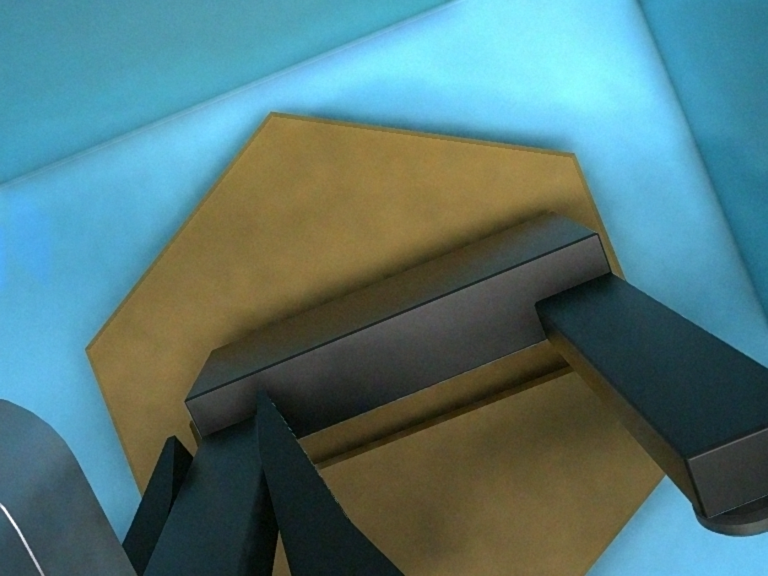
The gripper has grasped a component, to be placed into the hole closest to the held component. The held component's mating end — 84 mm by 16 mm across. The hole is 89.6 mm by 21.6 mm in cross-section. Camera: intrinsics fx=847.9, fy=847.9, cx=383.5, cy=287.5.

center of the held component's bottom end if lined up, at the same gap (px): (381, 397)
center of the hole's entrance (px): (382, 395)
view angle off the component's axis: 14.0°
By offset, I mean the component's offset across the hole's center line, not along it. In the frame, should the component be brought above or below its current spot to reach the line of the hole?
Below
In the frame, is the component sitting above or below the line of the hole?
Above
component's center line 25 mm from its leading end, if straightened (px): (389, 314)
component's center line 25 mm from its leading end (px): (401, 342)
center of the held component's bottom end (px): (394, 312)
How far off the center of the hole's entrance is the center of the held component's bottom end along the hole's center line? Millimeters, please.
Unclear when looking along the axis: about 0 to 14 mm. A side view would settle it.
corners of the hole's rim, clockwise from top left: (187, 421), (546, 280), (581, 368), (221, 508)
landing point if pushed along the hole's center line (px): (394, 312)
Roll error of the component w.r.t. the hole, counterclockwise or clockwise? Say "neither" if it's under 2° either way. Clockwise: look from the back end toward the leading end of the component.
neither
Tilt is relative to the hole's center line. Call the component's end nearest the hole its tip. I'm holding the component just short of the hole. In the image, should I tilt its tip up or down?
Down
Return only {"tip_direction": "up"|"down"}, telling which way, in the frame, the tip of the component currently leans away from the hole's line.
{"tip_direction": "up"}
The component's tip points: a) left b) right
a
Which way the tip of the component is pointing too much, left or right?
It points too much to the left.
